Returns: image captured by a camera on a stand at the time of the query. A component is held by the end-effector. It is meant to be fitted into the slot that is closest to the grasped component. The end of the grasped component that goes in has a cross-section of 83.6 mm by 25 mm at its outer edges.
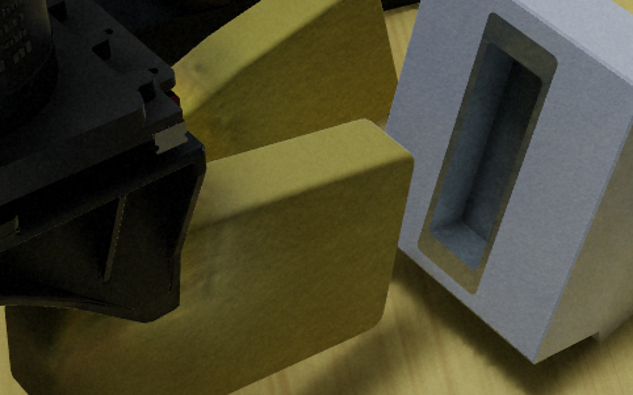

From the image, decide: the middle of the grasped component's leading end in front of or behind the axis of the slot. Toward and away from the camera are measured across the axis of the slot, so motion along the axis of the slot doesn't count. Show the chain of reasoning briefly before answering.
Leading end at x=378, y=224, slot at x=482, y=161
Gap along the axis ≈ 29.3 mm
Pushed straight in, it lands at x=434, y=205
Its miss has a component of 59.4 px away from the viewer
Scale that way ≈ 1.84 px/mm
Offset = 59.4 / 1.84 = 32.3 mm
Answer: Behind

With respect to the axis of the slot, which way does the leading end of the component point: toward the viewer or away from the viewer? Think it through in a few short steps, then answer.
Leading end at x=378, y=224
50 mm back along its center line: x=267, y=267
If it were straight, that would be at x=270, y=260
The difference has a component of 5.9 px away from the viewer
At about 1.7 px/mm, that's 5.9 / 1.7 = 3.5 mm
Its back end leans asin(3.5 / 50) = 4° that way, so its leading end points toward the viewer
Answer: Toward

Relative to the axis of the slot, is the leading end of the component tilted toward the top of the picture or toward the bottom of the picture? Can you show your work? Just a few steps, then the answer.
Leading end at x=378, y=224
50 mm back along its center line: x=267, y=267
If it were straight, that would be at x=270, y=260
The difference has a component of 6.3 px toward the bottom of the picture
At about 2.94 px/mm, that's 6.3 / 2.94 = 2.1 mm
Its back end leans asin(2.1 / 50) = 2° that way, so its leading end points toward the top of the picture
Answer: Up

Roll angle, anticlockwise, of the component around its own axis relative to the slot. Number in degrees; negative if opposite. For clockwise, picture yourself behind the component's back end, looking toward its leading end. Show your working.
Across its leading end, its midline runs from x=356, y=205 to x=400, y=242
Matched to the slot, that would run from x=357, y=205 to x=400, y=243
So it's rolled about 1° anticlockwise
Answer: 1
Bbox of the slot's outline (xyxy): [427, 39, 543, 272]
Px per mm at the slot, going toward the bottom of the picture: 2.7
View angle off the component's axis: 54°
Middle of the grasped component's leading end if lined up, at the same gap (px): x=425, y=178
